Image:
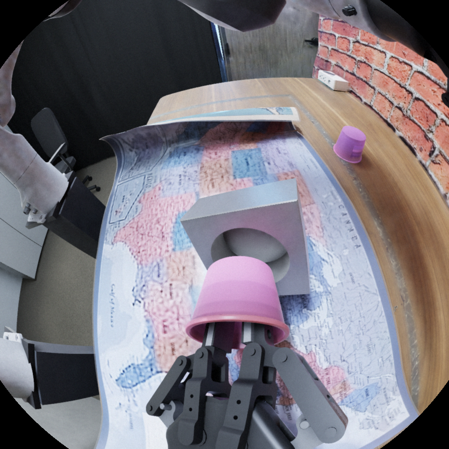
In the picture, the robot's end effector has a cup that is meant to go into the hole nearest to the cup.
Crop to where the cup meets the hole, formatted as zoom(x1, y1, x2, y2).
zoom(150, 210, 320, 380)
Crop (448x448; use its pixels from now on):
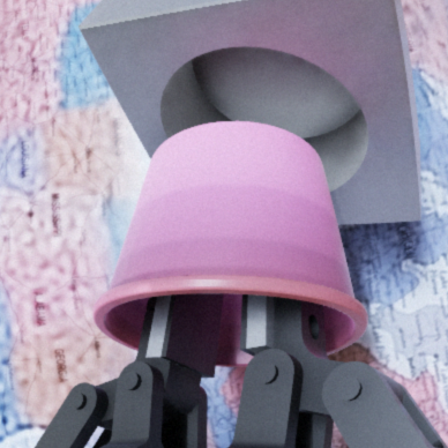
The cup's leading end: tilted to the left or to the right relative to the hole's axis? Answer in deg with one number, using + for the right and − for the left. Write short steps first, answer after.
Leading end at (236, 177)
50 mm back along its center line: (229, 326)
If it were straight, that would be at (186, 315)
The difference has a component of 44.5 px to the right
At about 3.81 px/mm, that's 44.5 / 3.81 = 11.7 mm
Its rear end leans asin(11.7 / 50) = 14° that way, so its leading end points to the left
=> -14
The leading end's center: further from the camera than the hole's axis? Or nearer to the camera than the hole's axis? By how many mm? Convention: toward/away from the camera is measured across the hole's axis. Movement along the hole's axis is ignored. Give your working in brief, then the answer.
Leading end at (236, 177), hole at (260, 134)
Gap along the axis ≈ 7.2 mm
Pushed straight in, it lands at (241, 161)
Its miss has a component of 30.8 px further from the camera
Scale that way ≈ 2.08 px/mm
Offset = 30.8 / 2.08 = 14.8 mm
=> Further, 14.8 mm
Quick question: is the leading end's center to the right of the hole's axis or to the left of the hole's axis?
Left
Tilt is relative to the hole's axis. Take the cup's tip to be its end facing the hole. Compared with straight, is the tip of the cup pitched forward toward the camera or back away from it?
The tip is pitched forward toward the camera.
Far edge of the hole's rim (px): (240, 194)
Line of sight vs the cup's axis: 55°
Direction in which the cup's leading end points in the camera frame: [0.08, -0.63, 0.78]
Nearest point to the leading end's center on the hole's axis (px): (255, 151)
